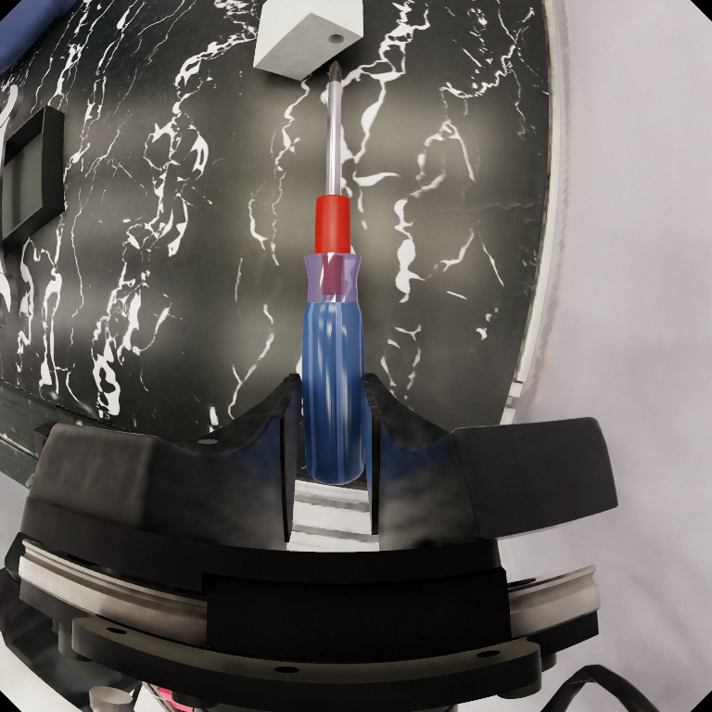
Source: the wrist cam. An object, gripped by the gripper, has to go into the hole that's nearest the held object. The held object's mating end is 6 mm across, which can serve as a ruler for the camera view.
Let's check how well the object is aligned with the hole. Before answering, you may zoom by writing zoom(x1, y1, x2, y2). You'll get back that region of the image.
zoom(280, 0, 380, 100)
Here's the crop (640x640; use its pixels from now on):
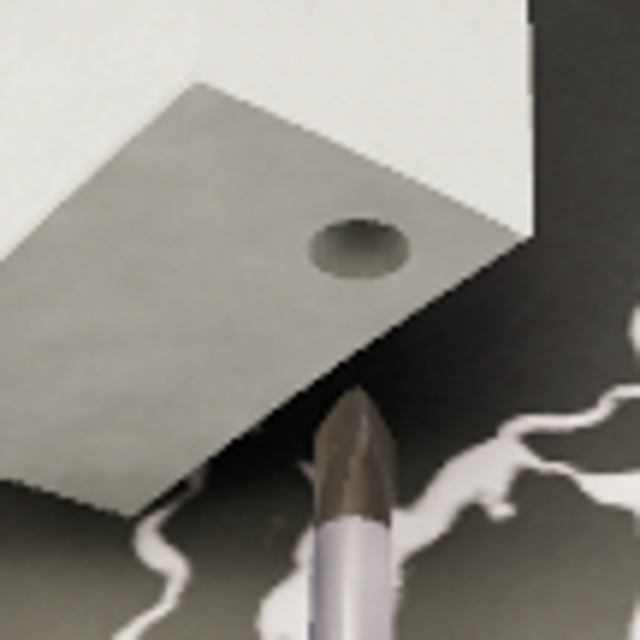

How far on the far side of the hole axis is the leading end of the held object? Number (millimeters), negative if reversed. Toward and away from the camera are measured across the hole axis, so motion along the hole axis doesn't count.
-2.6

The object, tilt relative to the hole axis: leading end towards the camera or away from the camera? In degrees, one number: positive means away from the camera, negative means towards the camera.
3

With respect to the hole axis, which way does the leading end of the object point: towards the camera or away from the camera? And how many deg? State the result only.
3° away

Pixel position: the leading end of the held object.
[357, 391]

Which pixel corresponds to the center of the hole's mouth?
[358, 250]

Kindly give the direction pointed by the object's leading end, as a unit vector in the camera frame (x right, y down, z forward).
[0.00, -0.99, -0.16]

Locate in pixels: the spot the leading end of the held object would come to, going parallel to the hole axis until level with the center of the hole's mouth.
[361, 231]
